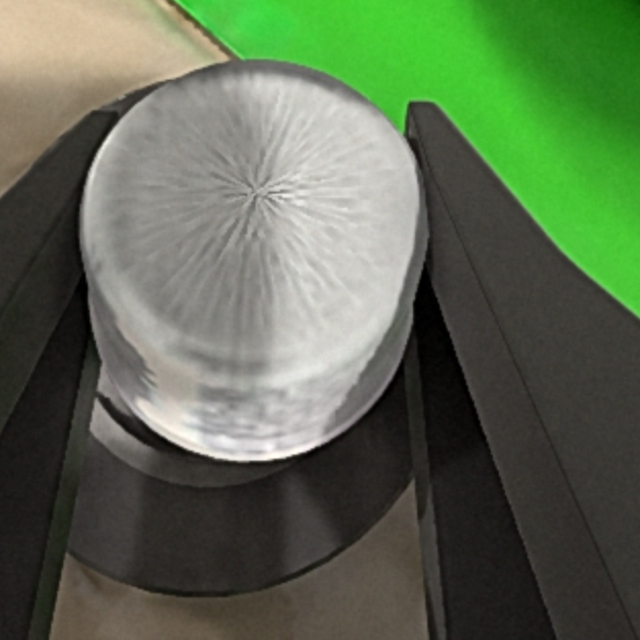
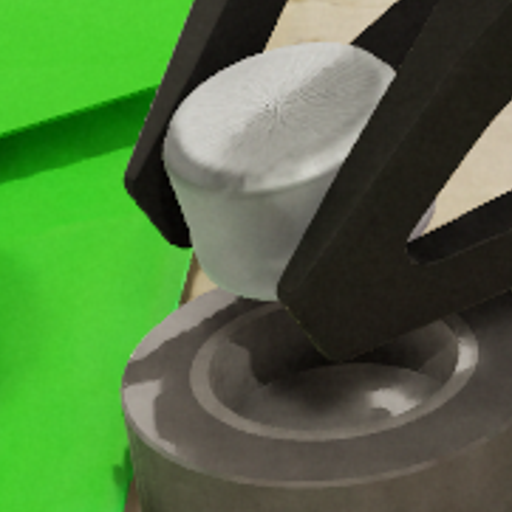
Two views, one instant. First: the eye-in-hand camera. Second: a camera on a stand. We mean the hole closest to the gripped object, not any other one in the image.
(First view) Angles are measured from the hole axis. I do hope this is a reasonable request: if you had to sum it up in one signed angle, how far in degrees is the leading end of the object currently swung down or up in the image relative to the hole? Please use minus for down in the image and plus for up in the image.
-12°
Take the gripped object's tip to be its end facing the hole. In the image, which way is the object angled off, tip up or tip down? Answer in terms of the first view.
Tip down
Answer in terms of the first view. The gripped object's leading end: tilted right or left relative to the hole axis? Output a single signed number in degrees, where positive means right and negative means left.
1
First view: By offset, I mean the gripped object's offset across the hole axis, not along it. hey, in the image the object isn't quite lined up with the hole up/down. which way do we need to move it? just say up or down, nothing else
up
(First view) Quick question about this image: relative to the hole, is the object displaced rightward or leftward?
It's displaced rightward.
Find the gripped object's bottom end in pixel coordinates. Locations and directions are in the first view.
(253, 285)
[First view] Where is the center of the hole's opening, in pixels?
(217, 298)
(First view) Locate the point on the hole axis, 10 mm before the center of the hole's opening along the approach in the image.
(216, 276)
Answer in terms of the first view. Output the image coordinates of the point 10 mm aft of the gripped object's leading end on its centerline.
(255, 236)
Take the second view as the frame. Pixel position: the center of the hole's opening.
(331, 360)
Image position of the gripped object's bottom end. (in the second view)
(314, 220)
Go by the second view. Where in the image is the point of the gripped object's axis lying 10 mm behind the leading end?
(293, 159)
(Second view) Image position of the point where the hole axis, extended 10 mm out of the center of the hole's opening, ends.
(323, 295)
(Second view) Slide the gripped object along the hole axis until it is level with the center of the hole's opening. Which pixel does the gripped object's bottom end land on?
(330, 342)
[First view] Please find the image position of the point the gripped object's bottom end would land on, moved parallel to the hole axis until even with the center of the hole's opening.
(250, 324)
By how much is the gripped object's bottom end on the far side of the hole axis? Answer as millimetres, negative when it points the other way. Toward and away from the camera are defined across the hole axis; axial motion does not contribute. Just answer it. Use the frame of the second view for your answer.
4.8
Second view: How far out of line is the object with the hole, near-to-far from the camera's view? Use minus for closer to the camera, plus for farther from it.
+4.8 mm
